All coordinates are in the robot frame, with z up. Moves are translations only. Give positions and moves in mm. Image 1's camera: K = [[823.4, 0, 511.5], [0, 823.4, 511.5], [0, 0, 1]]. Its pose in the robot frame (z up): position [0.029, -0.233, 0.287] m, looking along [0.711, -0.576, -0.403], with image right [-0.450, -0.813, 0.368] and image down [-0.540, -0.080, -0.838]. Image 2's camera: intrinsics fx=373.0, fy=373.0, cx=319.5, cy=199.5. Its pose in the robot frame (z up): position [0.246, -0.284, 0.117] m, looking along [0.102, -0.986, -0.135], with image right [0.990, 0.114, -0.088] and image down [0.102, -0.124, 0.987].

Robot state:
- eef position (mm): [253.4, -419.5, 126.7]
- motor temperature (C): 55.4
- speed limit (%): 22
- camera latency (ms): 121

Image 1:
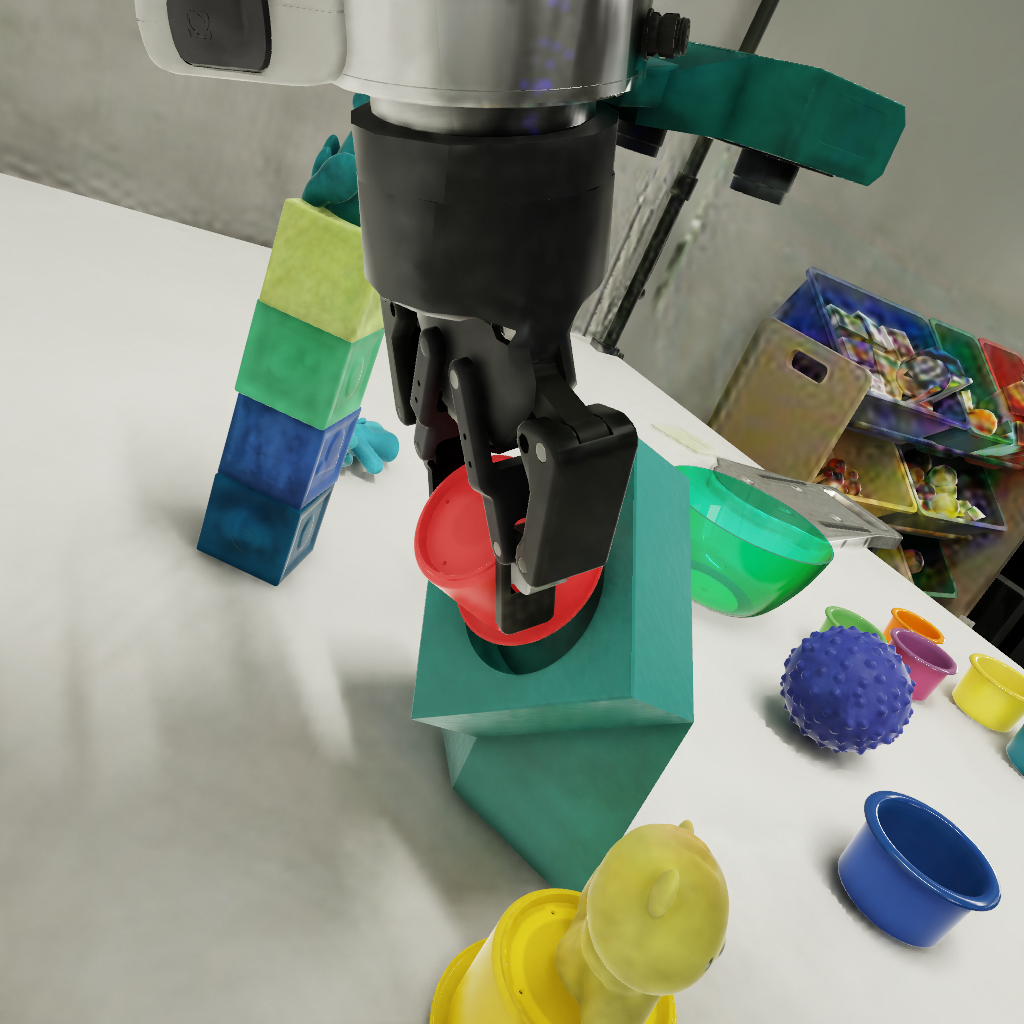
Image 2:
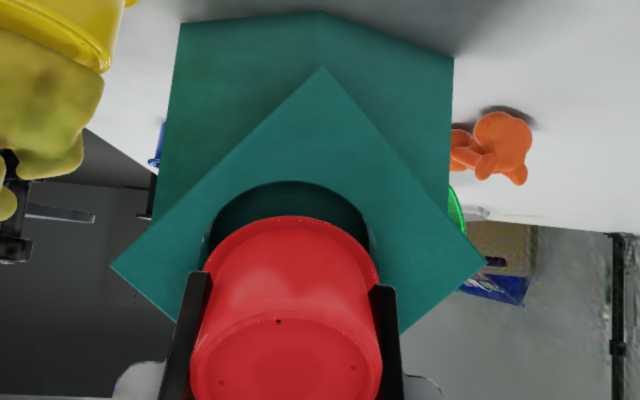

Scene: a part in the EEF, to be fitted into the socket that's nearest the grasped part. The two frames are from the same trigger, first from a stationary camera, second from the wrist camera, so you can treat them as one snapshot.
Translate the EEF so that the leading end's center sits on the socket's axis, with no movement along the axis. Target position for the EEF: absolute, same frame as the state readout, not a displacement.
[252.4, -416.8, 119.6]
